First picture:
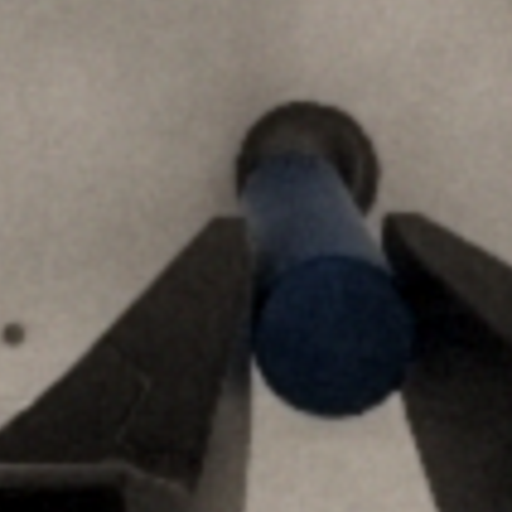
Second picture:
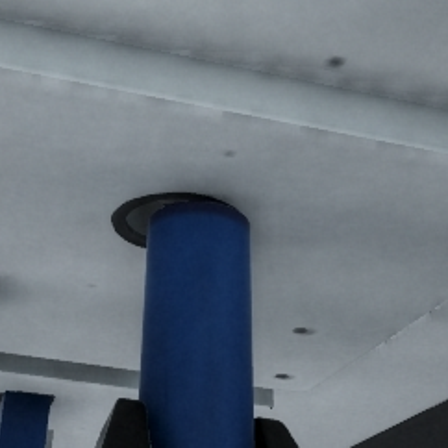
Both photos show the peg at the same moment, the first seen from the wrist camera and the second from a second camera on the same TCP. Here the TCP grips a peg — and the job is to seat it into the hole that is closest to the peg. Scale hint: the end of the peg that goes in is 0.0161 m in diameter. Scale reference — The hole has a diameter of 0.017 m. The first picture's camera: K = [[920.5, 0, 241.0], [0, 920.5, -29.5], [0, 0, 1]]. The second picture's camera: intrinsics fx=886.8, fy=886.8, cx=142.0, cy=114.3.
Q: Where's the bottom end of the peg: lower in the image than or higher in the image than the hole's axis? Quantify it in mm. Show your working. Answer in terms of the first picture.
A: Leading end at (294,203), hole at (307,174)
Gap along the axis ≈ 1.2 mm
Pushed straight in, it lands at (293,201)
Its miss has a component of 26.9 px toward the bottom of the picture
Scale that way ≈ 6.59 px/mm
Offset = 26.9 / 6.59 = 4.1 mm
Answer: 4.1 mm lower
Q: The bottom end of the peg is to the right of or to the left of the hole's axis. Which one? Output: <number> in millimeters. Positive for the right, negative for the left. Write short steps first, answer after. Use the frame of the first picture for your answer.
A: Leading end at (294,203), hole at (307,174)
Gap along the axis ≈ 1.2 mm
Pushed straight in, it lands at (293,201)
Its miss has a component of 14.4 px to the left
Scale that way ≈ 6.57 px/mm
Offset = 14.4 / 6.57 = 2.2 mm
Answer: -2.2
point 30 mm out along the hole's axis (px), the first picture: (331,229)
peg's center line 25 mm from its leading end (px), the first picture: (310,255)
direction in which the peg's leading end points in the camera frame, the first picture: [-0.02, 0.00, 1.00]
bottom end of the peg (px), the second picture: (199,223)
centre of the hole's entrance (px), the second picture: (178,224)
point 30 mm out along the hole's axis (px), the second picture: (171,413)
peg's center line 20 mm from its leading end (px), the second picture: (196,347)
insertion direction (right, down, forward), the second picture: [0.06, -0.83, 0.55]
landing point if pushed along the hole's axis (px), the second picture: (199,216)
